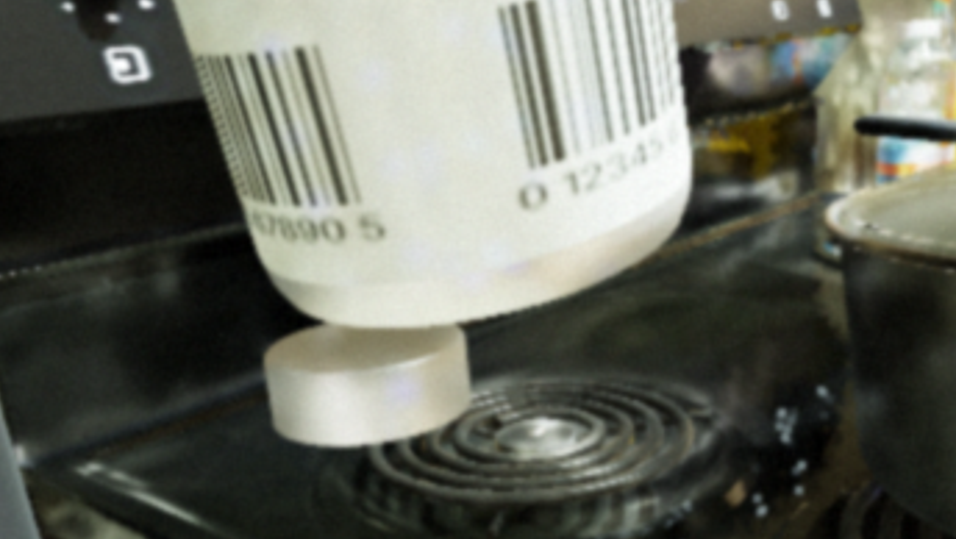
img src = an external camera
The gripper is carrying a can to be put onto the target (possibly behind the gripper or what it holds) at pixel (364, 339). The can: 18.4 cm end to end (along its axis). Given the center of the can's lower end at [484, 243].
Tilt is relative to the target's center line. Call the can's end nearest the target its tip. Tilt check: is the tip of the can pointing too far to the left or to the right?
right
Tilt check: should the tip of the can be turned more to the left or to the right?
left
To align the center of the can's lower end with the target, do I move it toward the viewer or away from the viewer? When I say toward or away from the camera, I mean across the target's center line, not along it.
Away
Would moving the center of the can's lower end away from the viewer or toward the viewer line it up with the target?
Away
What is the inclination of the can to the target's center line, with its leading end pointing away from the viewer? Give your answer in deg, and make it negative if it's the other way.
+7
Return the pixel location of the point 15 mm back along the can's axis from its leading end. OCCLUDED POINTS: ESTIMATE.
[457, 124]
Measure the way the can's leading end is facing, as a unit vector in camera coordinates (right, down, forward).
[0.19, 0.88, 0.45]
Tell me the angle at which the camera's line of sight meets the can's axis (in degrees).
72
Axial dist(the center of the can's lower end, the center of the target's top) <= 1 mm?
No
